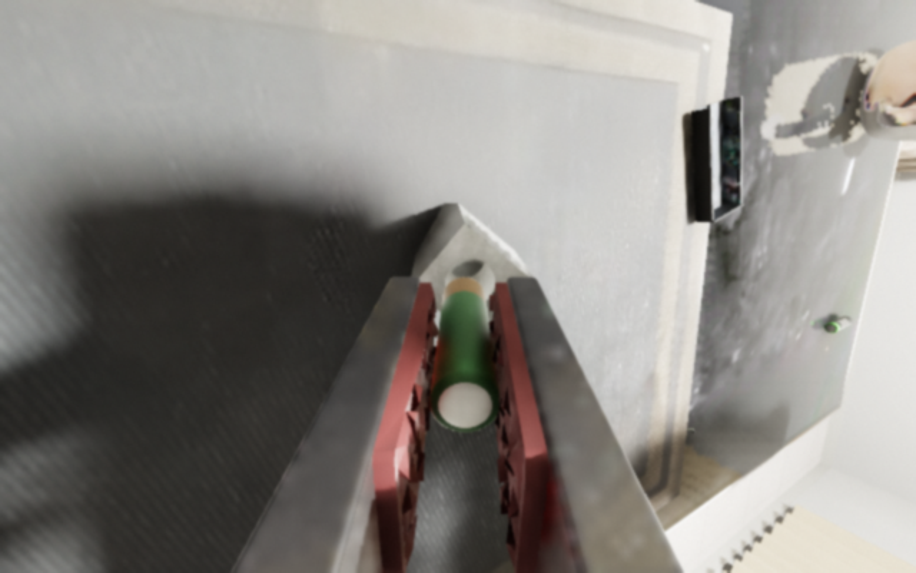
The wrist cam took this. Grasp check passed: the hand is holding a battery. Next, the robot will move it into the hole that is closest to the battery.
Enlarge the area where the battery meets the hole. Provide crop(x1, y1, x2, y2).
crop(360, 210, 540, 390)
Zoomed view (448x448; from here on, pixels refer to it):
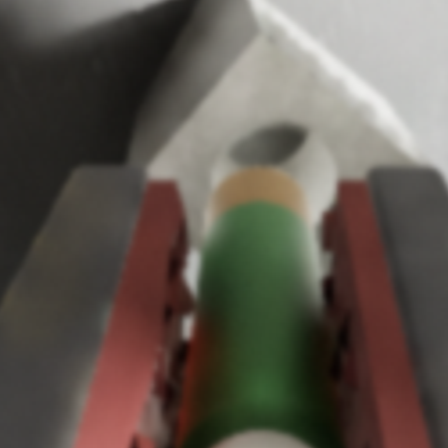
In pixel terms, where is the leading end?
(258, 210)
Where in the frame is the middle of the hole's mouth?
(274, 181)
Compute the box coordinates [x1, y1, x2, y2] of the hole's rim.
[212, 121, 336, 239]
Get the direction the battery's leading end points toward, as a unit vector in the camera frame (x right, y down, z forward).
[0.01, -0.34, 0.94]
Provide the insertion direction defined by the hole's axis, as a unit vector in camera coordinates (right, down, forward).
[-0.05, -0.33, 0.94]
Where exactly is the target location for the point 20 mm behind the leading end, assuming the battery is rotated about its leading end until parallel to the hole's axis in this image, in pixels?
(273, 299)
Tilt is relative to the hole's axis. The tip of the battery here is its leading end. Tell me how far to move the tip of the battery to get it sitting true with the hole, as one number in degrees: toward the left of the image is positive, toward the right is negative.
3°
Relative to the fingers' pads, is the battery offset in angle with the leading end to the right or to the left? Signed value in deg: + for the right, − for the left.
-1
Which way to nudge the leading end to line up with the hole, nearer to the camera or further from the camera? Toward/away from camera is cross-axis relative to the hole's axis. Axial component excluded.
further
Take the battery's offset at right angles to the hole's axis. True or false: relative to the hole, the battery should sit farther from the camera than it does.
True
